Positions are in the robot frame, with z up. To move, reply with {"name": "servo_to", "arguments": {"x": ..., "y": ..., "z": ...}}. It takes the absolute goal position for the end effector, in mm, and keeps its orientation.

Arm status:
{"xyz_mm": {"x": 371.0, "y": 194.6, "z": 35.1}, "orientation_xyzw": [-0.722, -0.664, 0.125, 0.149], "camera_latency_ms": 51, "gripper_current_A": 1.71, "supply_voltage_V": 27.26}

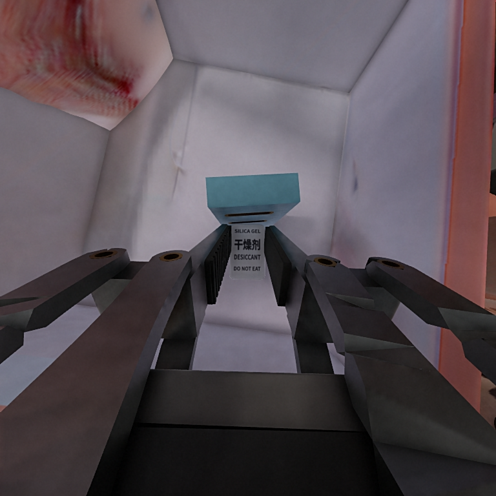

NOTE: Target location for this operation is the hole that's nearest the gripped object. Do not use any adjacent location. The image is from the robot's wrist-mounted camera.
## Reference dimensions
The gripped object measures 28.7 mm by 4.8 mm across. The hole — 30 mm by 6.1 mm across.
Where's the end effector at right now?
{"x": 371.0, "y": 194.6, "z": 35.1}
